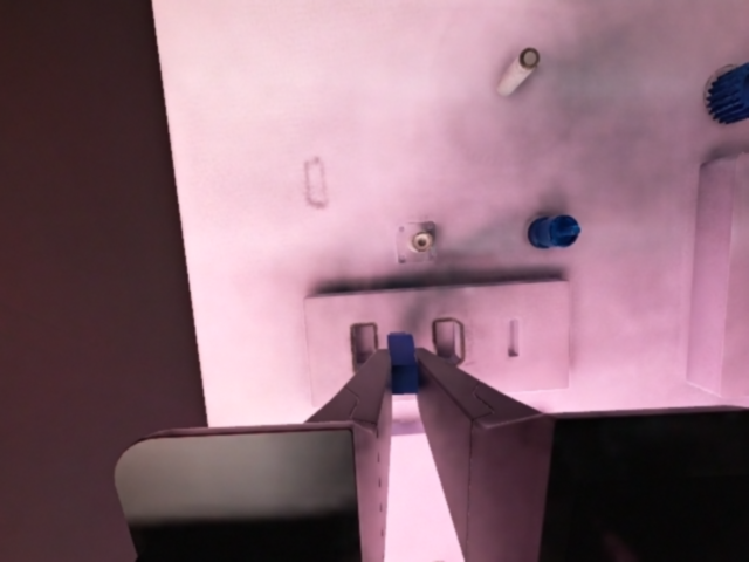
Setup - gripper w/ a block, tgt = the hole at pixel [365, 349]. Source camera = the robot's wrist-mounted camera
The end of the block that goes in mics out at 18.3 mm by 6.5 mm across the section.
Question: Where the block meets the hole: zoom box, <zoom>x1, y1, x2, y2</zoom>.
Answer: <zoom>310, 290, 440, 420</zoom>
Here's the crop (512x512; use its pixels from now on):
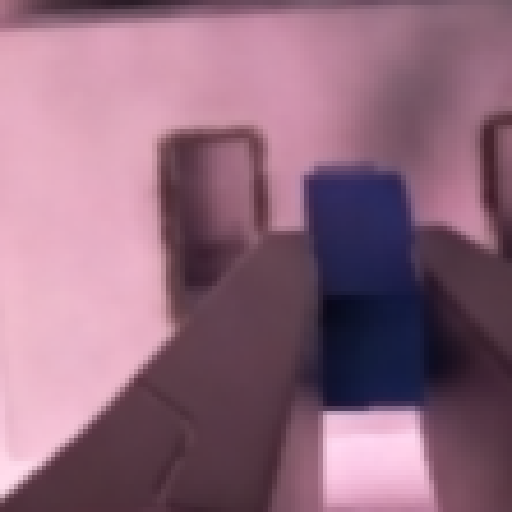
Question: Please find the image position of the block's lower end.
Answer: (345, 250)
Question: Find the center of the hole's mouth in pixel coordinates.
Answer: (216, 232)
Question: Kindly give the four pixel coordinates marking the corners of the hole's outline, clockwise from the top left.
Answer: (169, 143), (250, 138), (261, 320), (182, 325)
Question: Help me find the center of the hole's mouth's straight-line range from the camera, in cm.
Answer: 13.2 cm
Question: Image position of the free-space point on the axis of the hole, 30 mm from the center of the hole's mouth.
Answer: (217, 352)
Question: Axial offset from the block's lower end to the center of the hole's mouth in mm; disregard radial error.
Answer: 7 mm
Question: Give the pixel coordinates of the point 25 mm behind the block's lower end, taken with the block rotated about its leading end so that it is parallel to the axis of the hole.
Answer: (380, 357)
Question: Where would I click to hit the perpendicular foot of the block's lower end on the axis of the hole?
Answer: (216, 257)
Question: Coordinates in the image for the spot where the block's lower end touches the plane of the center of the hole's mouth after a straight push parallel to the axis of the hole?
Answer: (338, 226)
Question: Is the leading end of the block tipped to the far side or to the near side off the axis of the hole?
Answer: far side
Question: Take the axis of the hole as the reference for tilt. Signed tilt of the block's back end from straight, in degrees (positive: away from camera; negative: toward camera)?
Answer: -3°
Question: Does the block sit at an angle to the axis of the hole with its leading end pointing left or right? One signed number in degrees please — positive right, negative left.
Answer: +1
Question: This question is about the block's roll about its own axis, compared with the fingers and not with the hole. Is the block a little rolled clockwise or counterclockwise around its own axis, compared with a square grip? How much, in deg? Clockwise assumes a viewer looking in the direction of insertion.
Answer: clockwise, 1 degree
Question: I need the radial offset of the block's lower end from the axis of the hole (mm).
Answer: 13 mm
